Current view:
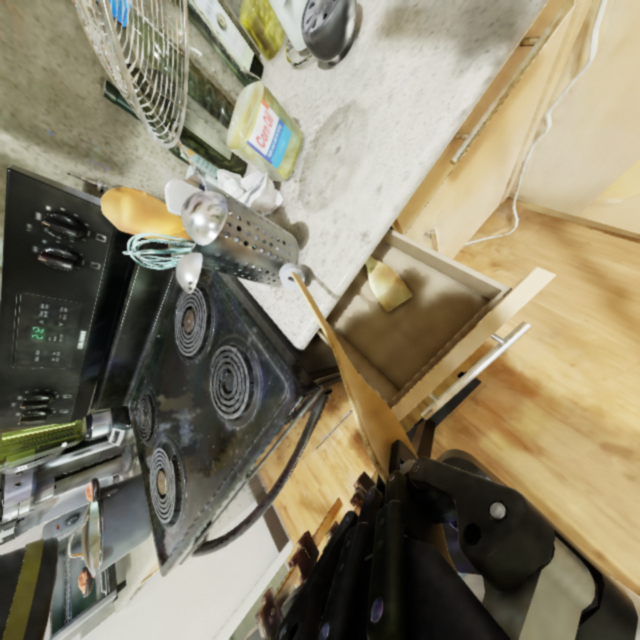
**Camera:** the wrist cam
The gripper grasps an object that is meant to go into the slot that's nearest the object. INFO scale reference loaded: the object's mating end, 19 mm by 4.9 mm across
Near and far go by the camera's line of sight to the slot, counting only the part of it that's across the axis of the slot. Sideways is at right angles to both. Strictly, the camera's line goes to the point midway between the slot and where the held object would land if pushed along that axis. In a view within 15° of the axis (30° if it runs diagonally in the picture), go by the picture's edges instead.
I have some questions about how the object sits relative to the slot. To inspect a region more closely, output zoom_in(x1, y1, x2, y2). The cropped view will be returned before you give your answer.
zoom_in(250, 240, 350, 340)
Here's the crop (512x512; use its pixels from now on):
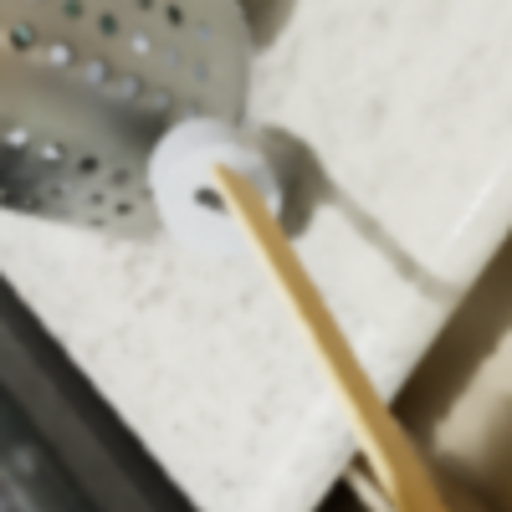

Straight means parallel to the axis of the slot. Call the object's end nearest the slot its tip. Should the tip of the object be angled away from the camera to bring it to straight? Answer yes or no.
yes

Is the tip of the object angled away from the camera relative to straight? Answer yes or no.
no

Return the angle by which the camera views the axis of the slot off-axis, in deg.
24°

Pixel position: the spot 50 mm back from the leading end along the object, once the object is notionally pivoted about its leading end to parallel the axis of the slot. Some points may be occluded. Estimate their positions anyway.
[261, 236]

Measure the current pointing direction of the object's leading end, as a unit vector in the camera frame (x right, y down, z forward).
[-0.35, -0.66, 0.67]

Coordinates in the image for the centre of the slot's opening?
[221, 204]

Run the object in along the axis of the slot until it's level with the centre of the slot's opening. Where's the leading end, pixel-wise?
[224, 164]

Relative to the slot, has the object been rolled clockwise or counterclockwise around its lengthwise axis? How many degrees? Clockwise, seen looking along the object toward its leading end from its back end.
Clockwise, 8°

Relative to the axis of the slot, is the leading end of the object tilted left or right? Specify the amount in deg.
0°

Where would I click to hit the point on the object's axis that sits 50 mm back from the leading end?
[274, 259]

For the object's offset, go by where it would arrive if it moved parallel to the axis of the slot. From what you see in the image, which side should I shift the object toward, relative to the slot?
The left

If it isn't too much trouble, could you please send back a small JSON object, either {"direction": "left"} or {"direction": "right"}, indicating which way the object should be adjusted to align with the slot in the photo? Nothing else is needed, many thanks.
{"direction": "left"}

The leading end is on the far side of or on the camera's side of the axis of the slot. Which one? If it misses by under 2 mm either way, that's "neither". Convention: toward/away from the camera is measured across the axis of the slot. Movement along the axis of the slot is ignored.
Camera's side

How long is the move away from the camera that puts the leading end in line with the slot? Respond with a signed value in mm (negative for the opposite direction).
+12.1

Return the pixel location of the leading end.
[228, 173]

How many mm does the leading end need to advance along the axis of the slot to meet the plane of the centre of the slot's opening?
Unclear from this far: roughly 4 to 39 mm. A closer look would help.
